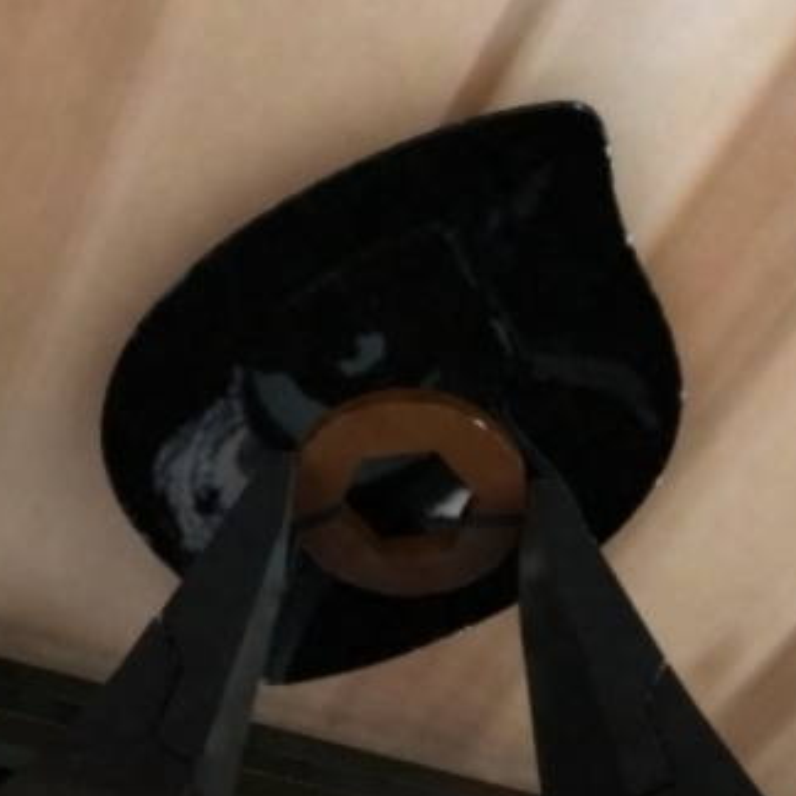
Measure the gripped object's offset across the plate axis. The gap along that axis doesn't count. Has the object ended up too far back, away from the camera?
Yes
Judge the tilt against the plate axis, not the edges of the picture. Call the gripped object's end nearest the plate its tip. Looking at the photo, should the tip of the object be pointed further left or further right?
It should be pointed further left.
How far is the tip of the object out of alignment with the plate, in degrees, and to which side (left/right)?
9 degrees, right
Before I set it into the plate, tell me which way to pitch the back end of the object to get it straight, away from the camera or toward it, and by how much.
Away from the camera by 2°
